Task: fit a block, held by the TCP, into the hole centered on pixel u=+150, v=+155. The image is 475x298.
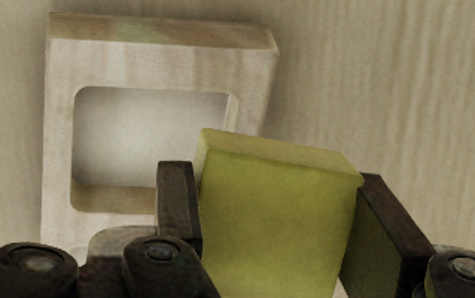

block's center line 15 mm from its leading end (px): [267, 231]
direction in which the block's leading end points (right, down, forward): [0.02, -0.25, 0.97]
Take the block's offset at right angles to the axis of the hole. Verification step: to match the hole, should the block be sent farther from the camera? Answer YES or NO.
YES
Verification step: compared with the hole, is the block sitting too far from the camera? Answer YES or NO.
NO
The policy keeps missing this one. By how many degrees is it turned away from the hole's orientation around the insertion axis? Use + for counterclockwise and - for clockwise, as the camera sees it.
-5.5°
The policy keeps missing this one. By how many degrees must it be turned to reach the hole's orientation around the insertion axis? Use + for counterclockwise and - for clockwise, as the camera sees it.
5.5°
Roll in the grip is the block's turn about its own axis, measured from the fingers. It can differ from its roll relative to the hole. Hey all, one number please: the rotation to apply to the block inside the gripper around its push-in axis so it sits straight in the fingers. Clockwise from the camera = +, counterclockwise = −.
-7.3°
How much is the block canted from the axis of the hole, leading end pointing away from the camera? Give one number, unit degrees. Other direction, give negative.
18.7
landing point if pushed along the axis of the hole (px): [236, 132]
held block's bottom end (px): [256, 204]
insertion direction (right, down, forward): [-0.04, -0.54, 0.84]
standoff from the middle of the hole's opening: 28 mm
